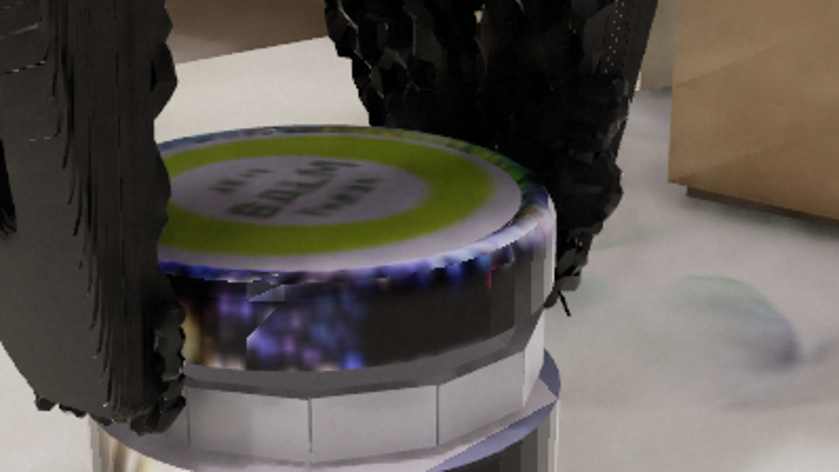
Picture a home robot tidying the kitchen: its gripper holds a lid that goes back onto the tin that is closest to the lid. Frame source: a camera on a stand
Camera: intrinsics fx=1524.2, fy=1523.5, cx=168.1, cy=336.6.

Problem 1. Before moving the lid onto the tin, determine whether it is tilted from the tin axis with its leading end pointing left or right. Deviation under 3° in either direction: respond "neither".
neither

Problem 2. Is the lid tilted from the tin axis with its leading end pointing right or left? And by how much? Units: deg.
1° left
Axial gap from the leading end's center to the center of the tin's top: 2.5 mm

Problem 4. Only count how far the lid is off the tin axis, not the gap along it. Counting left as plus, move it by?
-1.4 mm
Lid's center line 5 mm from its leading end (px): (299, 211)
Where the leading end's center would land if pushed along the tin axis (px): (300, 299)

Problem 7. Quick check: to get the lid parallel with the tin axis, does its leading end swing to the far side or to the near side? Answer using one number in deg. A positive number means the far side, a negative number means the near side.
-1
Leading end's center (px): (299, 270)
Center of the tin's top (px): (317, 308)

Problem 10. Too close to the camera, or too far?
Too far.
